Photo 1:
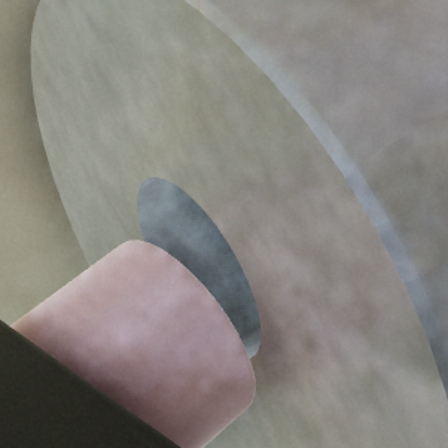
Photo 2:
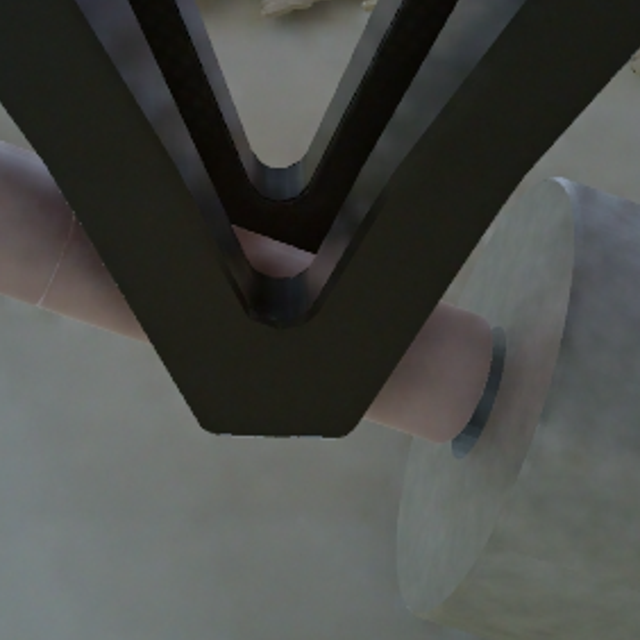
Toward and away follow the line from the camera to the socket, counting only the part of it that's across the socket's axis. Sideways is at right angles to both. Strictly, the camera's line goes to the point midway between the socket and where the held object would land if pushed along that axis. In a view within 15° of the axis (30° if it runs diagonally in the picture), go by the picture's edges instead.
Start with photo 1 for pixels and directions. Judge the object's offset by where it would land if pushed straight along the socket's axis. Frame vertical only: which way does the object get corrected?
Toward the top

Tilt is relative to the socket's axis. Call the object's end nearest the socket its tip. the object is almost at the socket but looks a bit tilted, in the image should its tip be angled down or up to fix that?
its tip should be angled down.

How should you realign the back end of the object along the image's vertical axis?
Tilt it up
